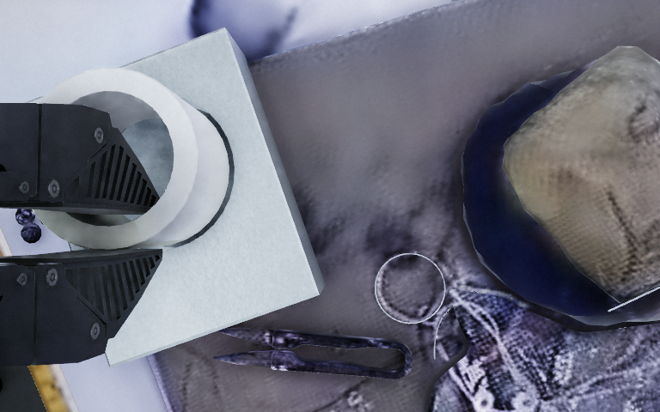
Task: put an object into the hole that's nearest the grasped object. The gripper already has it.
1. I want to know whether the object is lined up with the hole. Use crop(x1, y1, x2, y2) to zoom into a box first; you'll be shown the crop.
crop(40, 60, 300, 320)
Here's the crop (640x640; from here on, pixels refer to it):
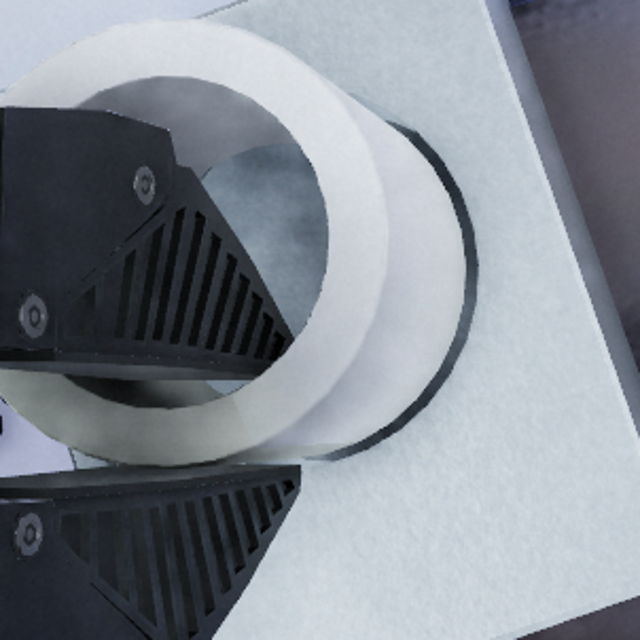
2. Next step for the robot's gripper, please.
It's lined up and straight, so push it straight in.
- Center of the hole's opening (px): (287, 274)
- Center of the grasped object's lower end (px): (285, 275)
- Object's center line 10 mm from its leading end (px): (262, 269)
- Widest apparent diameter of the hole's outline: 387 px
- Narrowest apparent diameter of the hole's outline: 375 px
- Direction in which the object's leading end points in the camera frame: [0.05, 0.04, 1.00]
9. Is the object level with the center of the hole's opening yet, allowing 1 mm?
Yes
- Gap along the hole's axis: 1 mm
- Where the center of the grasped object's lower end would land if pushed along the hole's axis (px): (287, 276)
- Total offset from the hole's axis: 0 mm
